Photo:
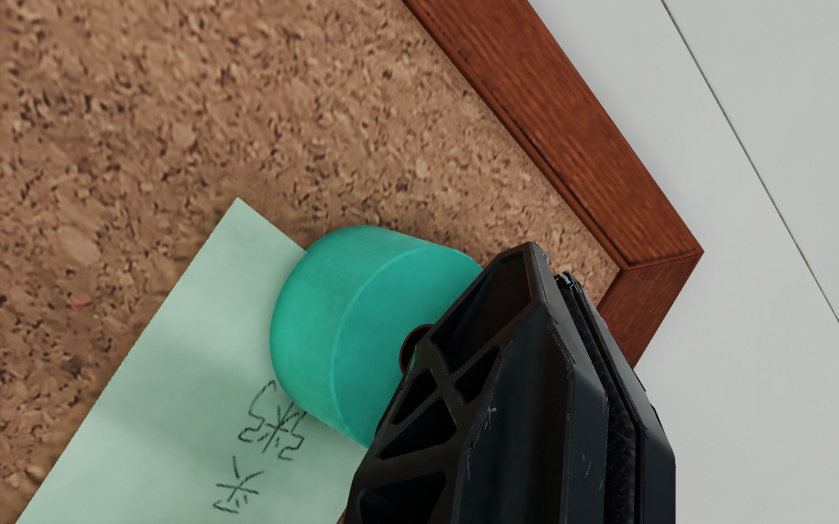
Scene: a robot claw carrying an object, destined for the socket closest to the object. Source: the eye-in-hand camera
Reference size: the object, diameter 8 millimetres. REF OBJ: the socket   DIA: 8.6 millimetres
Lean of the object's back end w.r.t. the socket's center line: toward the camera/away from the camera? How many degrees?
toward, 9.9 deg

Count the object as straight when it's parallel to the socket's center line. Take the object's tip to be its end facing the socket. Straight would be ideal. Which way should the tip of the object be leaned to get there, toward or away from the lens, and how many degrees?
Toward the lens, 9.9°

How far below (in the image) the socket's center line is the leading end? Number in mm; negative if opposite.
-10

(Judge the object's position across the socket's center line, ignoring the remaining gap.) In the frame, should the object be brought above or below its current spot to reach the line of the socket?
Below

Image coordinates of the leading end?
(451, 295)

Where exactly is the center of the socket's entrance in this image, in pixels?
(423, 353)

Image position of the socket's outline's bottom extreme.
(413, 379)

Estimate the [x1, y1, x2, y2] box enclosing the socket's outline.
[401, 326, 444, 379]

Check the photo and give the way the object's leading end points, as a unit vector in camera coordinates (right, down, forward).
[-0.48, -0.15, 0.86]

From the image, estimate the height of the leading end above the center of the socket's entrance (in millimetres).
3 mm

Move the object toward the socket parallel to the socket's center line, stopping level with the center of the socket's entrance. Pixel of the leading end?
(437, 290)
